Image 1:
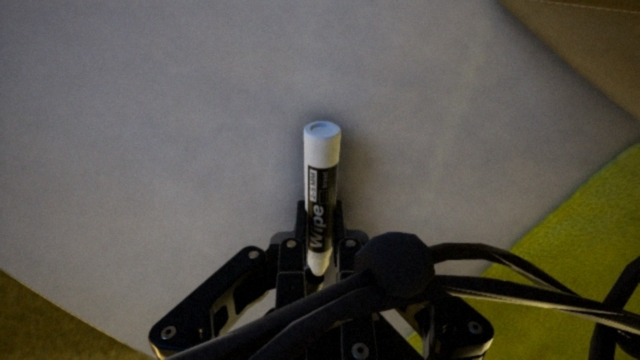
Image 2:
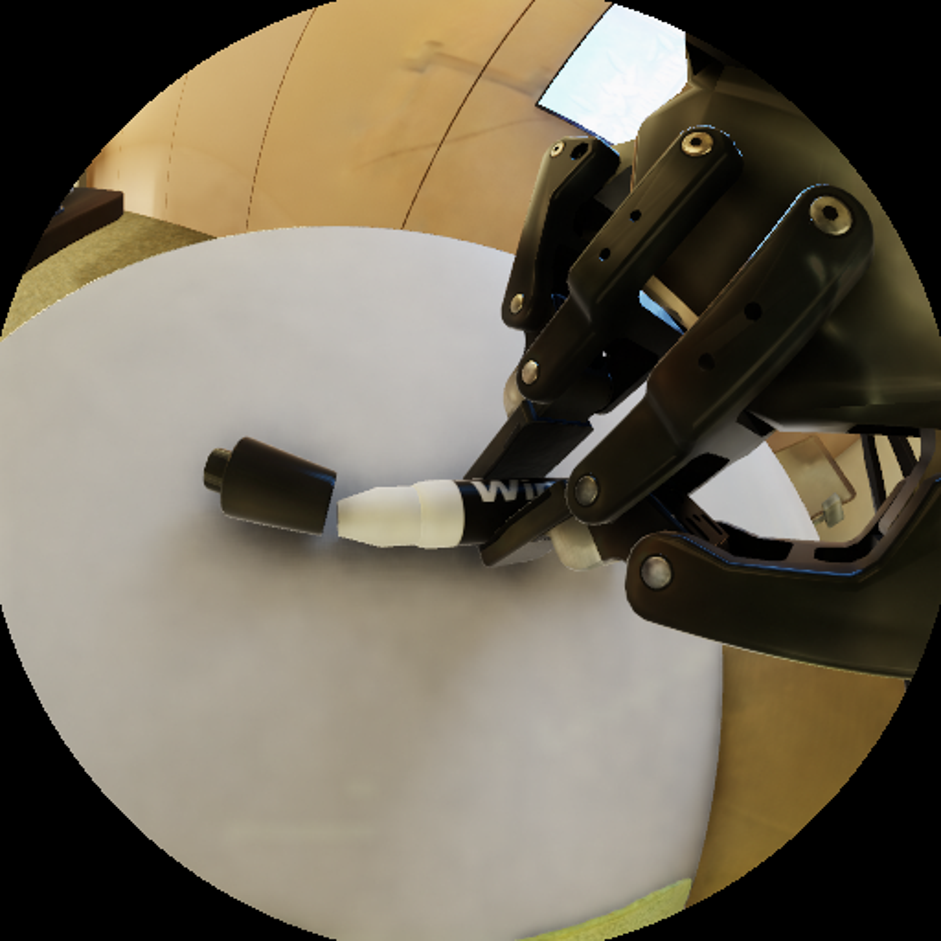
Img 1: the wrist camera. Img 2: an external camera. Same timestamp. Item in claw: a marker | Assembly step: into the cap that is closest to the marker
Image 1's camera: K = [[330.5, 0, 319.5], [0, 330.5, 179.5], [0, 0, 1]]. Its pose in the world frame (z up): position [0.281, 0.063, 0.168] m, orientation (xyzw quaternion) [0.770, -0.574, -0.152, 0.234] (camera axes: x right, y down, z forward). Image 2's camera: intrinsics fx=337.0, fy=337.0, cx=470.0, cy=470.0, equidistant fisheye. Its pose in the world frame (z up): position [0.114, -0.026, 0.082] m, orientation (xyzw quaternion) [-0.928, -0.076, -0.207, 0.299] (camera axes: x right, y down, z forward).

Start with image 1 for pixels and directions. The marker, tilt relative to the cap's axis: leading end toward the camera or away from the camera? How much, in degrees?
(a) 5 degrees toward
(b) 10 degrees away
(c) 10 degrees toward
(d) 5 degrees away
b

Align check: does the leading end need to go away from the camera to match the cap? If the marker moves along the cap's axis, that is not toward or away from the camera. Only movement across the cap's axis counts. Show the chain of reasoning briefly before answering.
Image 1: leading end at (318, 271), cap at (314, 276)
Image 2: leading end at (337, 518), cap at (327, 503)
Let g be the gap along the axis, d the offset away from image 1's camera, and s the offset to the right in image 1
s ≈ 1.3 mm
In image 1 it looks 4.1 mm out along the axis: 0.71 g + 0.7 d = 4.1
In image 2 it looks 3.1 mm out along the axis: 1.0 g + 0.02 d - 0.02 s = 3.1
Solving: g = 3.1 mm, d = 2.7 mm
Answer: No

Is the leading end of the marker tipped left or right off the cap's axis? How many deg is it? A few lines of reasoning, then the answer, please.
Leading end at (318, 271)
50 mm back along its center line: (319, 217)
If it were straight, that would be at (341, 215)
The difference has a component of 19.1 px left
At about 1.64 px/mm, that's 19.1 / 1.64 = 11.6 mm
Its back end leans asin(11.6 / 50) = 13° that way, so its leading end points right
Answer: Right, 13 degrees

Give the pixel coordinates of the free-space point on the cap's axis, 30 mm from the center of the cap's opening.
(327, 244)

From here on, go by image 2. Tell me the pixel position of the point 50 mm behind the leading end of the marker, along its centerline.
(519, 508)

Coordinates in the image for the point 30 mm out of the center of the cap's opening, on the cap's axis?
(446, 533)

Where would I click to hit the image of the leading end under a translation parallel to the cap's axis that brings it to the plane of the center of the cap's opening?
(325, 515)

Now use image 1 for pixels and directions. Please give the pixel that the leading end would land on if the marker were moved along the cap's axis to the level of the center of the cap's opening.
(316, 274)
